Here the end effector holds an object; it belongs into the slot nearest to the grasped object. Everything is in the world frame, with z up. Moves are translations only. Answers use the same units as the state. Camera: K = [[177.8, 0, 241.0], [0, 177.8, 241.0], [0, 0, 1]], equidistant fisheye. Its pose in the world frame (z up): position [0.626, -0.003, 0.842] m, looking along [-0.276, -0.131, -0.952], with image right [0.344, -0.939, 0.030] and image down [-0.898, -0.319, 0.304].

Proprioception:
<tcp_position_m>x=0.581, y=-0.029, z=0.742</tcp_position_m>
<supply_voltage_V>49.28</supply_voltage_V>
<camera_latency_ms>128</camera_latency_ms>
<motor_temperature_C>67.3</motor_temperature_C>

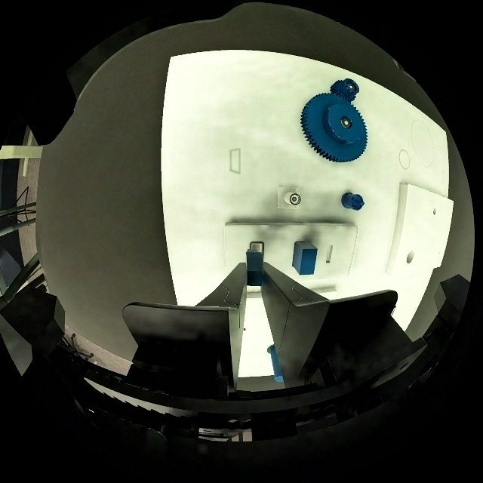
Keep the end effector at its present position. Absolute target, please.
x=0.581, y=-0.029, z=0.742
